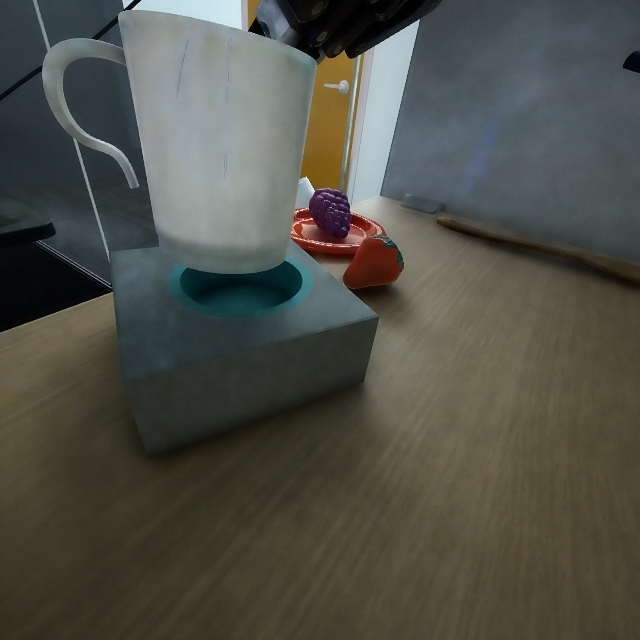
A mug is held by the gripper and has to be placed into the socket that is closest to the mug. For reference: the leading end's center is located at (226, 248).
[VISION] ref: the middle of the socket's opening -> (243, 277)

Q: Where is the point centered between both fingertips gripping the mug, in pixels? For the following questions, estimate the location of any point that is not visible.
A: (247, 88)
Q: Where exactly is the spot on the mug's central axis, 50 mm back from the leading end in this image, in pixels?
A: (227, 140)
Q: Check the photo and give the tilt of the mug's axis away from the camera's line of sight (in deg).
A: 70°
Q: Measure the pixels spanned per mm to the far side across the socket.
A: 0.8
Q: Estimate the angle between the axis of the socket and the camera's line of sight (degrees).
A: 62°
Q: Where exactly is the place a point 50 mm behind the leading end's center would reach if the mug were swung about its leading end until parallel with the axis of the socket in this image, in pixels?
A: (218, 140)
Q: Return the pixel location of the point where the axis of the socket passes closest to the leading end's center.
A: (242, 245)
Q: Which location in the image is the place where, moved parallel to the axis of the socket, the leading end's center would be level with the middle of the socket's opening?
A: (228, 280)
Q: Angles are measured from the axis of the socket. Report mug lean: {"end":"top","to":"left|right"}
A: {"end":"top","to":"right"}
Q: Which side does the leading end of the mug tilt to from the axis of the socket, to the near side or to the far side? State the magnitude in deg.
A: near side, 3°
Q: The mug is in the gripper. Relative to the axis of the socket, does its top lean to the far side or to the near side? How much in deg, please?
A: far side, 3°
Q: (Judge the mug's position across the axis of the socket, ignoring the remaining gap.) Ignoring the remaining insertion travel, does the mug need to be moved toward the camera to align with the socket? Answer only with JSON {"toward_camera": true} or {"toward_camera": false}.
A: {"toward_camera": false}
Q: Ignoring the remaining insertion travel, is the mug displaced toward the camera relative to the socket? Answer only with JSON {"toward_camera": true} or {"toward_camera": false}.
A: {"toward_camera": true}
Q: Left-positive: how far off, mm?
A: 8.2 mm
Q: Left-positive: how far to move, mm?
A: -8.2 mm
